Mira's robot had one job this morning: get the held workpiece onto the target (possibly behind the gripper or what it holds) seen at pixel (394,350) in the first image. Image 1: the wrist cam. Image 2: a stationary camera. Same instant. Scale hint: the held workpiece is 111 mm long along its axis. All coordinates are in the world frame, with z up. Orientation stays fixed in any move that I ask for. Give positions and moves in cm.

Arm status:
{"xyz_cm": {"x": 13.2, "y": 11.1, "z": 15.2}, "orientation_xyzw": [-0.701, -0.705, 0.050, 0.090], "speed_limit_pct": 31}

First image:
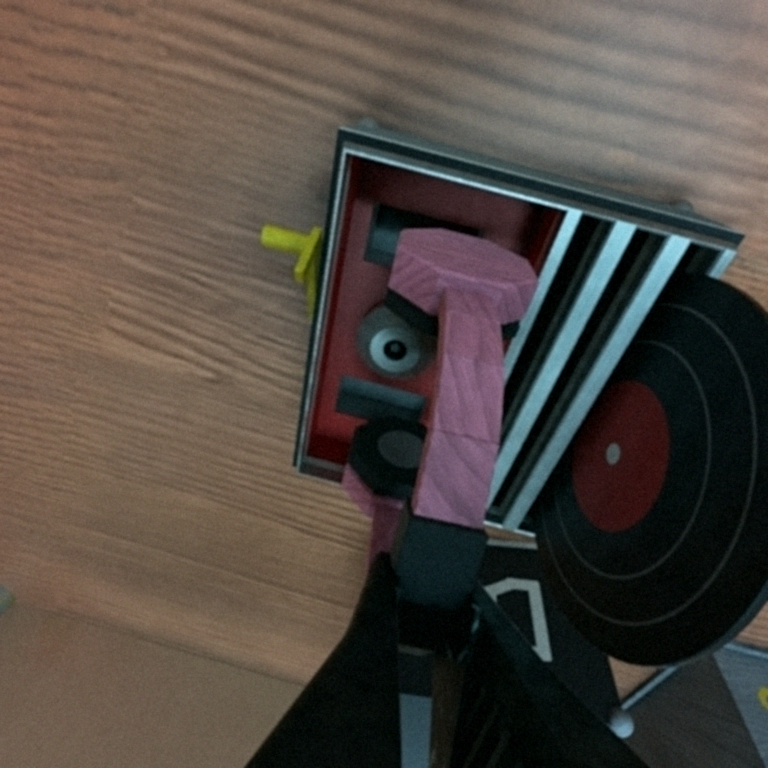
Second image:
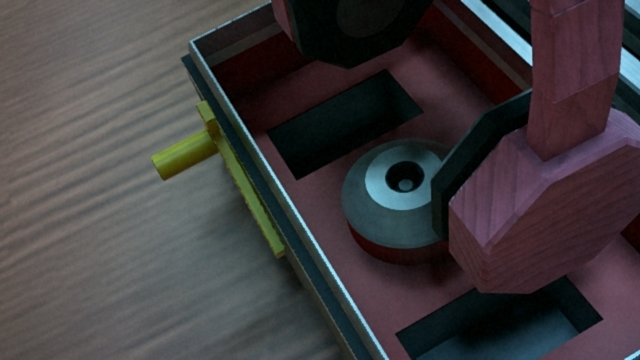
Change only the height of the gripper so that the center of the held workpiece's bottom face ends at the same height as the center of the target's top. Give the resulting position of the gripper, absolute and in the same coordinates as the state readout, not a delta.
{"x": 13.2, "y": 11.1, "z": 14.4}
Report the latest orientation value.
[-0.701, -0.705, 0.050, 0.090]
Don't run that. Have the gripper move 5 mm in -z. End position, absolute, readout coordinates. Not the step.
{"x": 13.2, "y": 11.1, "z": 14.7}
